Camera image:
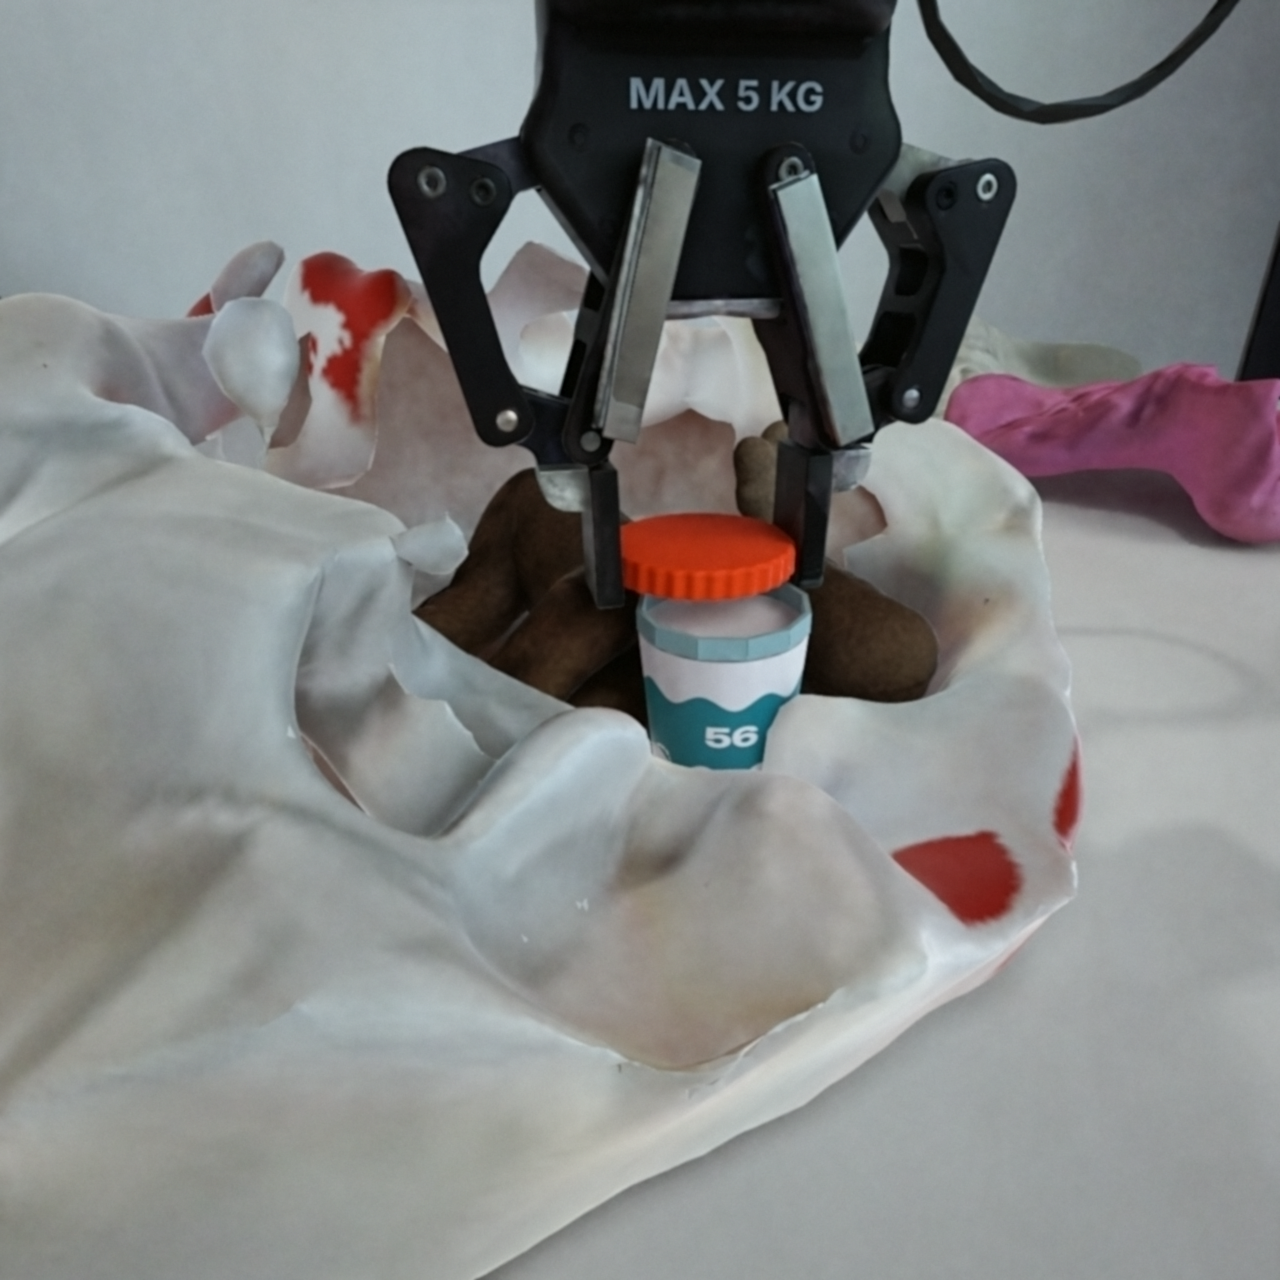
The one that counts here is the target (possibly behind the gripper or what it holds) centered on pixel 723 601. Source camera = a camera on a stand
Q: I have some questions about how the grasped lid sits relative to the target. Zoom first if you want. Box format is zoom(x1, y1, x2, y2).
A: zoom(610, 380, 970, 740)
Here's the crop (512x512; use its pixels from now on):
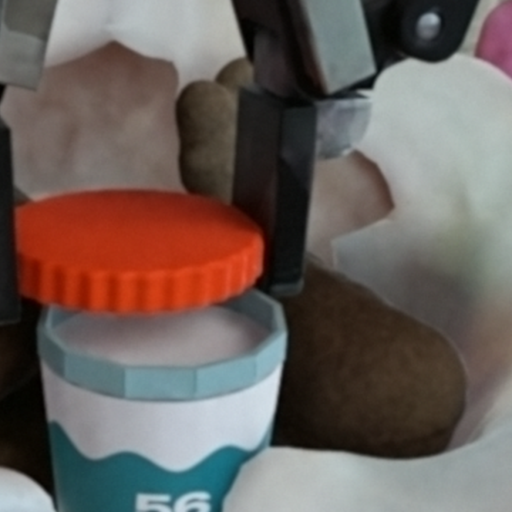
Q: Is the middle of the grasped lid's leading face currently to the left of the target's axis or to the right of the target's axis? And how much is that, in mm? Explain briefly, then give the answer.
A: Leading end at [126, 264], target at [160, 315]
Gap along the axis ≈ 4.2 mm
Pushed straight on, it lands at [126, 284]
Its miss has a component of 34.7 px left
Scale that way ≈ 5.27 px/mm
Offset = 34.7 / 5.27 = 6.6 mm
Answer: 6.6 mm left
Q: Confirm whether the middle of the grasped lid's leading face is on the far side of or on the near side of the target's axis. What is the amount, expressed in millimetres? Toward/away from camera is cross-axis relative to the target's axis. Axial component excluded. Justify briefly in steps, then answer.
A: Leading end at [126, 264], target at [160, 315]
Gap along the axis ≈ 4.2 mm
Pushed straight on, it lands at [126, 284]
Its miss has a component of 30.8 px to the far side
Scale that way ≈ 2.04 px/mm
Offset = 30.8 / 2.04 = 15.1 mm
Answer: 15.1 mm to the far side
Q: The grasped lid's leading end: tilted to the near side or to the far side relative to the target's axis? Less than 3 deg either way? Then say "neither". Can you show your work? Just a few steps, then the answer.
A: Leading end at [126, 264]
10 mm back along its center line: [127, 215]
If it were straight, that would be at [126, 215]
The difference has a component of 0.2 px to the far side
At about 1.7 px/mm, that's 0.2 / 1.7 = 0.1 mm
Its top leans asin(0.1 / 10) = 1° that way, so its leading end points to the near side
Answer: neither
